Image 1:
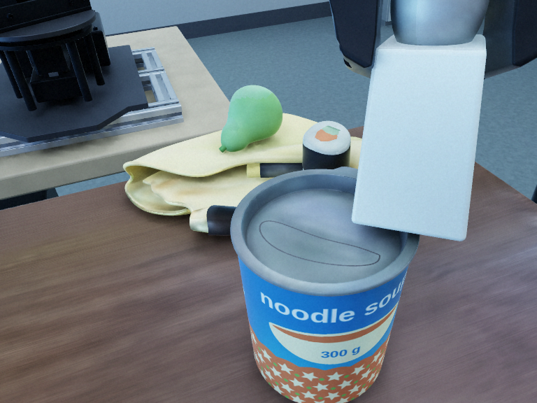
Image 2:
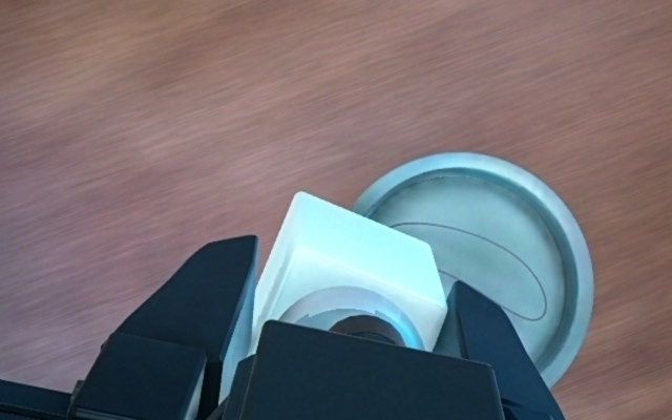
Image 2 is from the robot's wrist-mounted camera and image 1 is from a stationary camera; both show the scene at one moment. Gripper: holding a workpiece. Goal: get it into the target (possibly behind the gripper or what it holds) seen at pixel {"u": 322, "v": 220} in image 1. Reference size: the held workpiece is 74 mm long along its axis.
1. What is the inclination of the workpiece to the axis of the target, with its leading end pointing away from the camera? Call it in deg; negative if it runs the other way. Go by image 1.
-10

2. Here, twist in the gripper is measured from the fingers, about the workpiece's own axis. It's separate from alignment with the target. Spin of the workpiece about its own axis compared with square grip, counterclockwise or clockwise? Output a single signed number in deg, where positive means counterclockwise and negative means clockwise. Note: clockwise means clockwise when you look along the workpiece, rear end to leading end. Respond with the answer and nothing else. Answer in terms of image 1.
-10

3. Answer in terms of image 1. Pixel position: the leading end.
(412, 207)

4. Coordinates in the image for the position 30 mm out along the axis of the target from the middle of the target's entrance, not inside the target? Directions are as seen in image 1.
(325, 147)

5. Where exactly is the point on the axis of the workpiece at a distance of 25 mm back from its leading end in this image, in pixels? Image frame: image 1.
(420, 139)

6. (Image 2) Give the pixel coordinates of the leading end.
(335, 286)

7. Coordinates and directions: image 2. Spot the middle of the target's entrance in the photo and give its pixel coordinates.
(460, 285)

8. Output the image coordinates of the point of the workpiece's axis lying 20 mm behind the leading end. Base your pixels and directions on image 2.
(337, 305)

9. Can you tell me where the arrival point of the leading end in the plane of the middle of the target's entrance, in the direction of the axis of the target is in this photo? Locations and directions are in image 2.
(335, 286)

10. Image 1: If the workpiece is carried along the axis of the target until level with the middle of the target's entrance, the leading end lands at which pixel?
(410, 216)
